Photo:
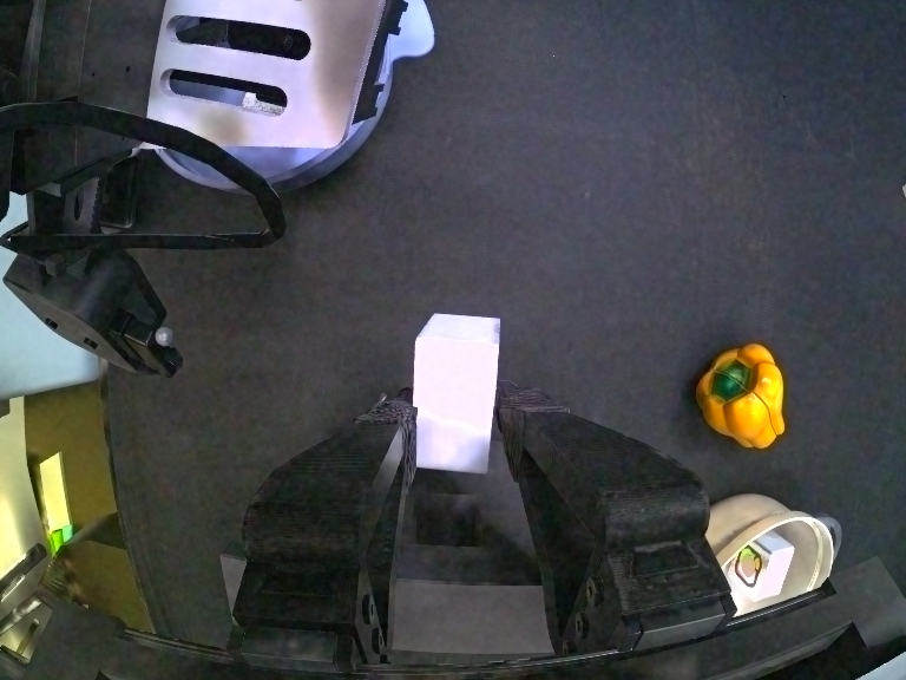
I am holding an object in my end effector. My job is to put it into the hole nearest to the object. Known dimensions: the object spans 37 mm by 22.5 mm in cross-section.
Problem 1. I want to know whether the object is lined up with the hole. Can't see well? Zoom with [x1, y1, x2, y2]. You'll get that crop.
[230, 260, 590, 620]
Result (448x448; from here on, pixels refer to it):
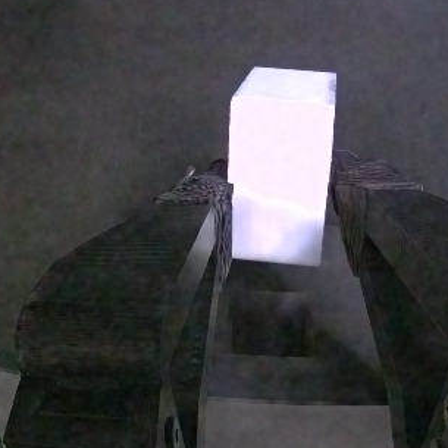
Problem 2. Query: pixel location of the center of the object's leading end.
(280, 230)
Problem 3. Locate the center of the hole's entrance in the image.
(269, 320)
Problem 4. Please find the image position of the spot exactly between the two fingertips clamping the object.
(283, 169)
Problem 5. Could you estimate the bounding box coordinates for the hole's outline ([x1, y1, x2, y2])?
[220, 289, 316, 357]
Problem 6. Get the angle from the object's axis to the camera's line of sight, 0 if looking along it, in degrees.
62.7°
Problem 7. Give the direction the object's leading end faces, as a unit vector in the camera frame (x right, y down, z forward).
[-0.06, 0.97, 0.25]
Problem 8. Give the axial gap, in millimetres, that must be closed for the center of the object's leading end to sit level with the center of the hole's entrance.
28 mm
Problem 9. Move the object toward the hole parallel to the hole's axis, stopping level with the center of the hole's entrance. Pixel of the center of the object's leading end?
(274, 323)
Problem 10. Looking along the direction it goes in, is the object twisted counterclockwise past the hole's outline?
No.
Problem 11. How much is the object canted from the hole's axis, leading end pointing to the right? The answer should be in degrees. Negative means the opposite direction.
-0.5
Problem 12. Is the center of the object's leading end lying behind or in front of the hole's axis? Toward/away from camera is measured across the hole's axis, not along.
in front
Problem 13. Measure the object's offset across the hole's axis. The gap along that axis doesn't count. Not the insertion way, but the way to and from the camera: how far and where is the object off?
2 mm too close to the camera
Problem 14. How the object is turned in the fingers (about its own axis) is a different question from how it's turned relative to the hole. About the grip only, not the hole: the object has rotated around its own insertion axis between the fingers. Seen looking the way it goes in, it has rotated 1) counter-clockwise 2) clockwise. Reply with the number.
2
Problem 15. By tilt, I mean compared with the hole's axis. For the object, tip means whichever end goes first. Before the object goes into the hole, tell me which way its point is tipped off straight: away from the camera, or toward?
Away
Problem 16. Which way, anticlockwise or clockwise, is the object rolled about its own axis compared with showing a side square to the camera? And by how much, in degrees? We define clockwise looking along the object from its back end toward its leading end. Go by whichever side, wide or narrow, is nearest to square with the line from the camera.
clockwise, 3.9°
